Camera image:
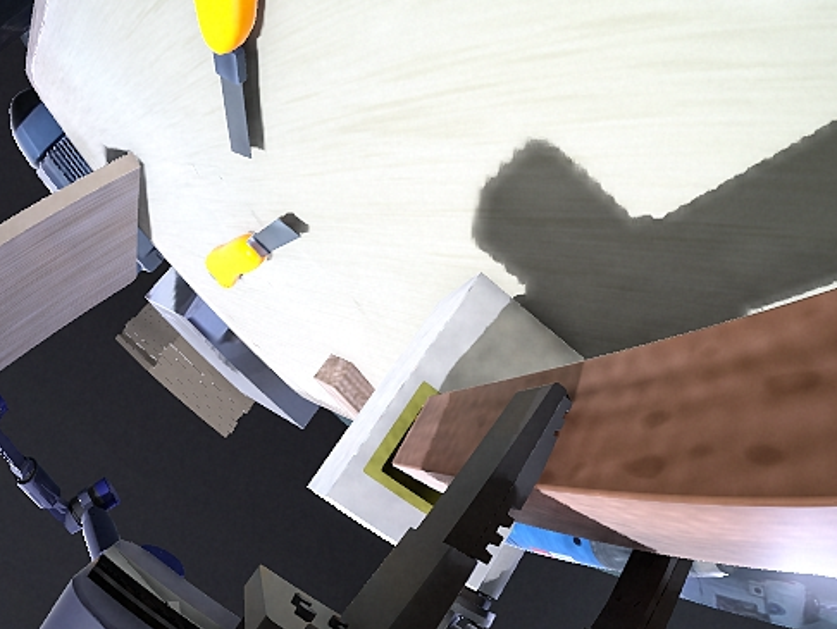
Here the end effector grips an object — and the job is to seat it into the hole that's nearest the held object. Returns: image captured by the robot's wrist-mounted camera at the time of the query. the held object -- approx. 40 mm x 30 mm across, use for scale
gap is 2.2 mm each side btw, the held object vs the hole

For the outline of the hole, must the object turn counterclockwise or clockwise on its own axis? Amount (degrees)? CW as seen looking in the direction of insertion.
5° clockwise

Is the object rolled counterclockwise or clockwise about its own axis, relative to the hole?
Counterclockwise

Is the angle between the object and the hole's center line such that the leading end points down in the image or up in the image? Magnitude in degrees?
1° up

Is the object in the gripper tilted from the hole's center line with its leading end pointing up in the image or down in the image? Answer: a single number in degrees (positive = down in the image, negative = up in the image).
-1

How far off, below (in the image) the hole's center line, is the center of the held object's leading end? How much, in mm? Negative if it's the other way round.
-4.1

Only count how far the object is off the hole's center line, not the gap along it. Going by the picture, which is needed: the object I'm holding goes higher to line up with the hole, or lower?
lower

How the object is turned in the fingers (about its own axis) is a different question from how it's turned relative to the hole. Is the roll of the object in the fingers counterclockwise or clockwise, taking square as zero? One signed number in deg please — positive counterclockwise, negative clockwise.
6

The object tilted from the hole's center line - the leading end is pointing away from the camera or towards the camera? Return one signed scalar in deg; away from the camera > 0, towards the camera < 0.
1

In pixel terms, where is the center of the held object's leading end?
(453, 455)

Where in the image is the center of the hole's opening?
(450, 465)

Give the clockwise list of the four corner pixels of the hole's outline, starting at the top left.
(428, 396), (514, 459), (472, 531), (379, 470)

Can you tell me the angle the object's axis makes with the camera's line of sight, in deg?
21

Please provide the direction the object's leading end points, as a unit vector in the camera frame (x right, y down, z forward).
[-0.45, 0.28, 0.85]

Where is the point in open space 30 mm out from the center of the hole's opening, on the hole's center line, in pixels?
(484, 467)

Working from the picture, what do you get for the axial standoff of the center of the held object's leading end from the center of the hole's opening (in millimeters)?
3.3

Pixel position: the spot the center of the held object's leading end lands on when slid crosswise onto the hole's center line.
(453, 465)

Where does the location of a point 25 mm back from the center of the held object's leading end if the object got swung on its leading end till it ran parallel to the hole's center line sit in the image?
(481, 455)

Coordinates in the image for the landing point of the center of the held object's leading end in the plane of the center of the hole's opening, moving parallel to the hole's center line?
(449, 455)

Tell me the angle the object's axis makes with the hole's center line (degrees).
2
